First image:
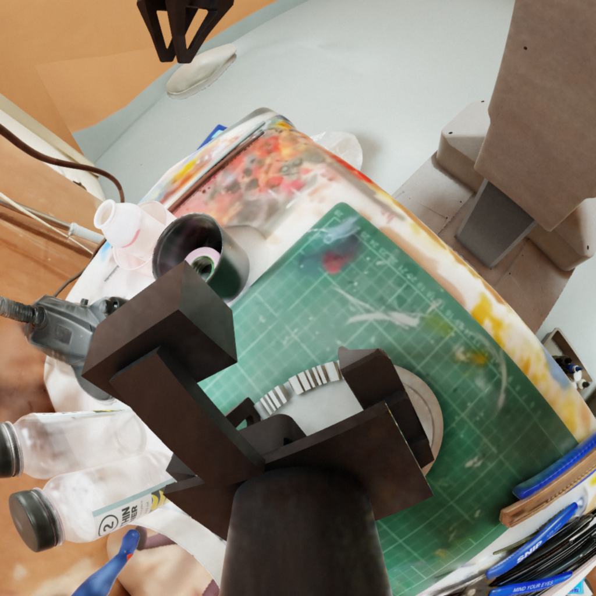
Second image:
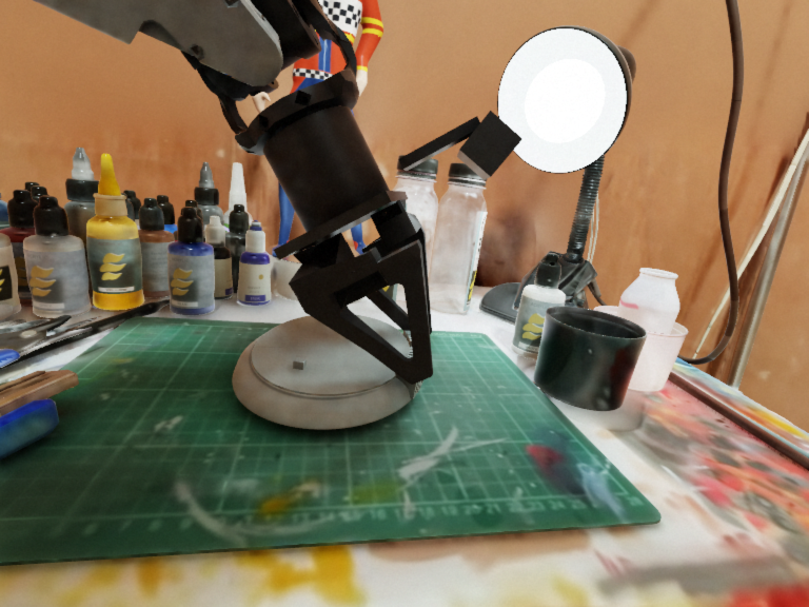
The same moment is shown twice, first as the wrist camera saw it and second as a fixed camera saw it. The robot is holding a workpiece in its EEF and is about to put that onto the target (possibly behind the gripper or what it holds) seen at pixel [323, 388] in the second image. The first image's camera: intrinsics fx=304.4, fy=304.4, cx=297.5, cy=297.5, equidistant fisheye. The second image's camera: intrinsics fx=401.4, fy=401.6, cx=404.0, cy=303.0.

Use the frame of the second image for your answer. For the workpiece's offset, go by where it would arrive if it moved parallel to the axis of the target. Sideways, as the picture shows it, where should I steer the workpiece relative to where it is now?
Further left
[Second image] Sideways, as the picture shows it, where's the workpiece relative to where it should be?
Too far right
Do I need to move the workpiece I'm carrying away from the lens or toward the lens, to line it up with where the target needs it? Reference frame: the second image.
I need to move it toward the lens.
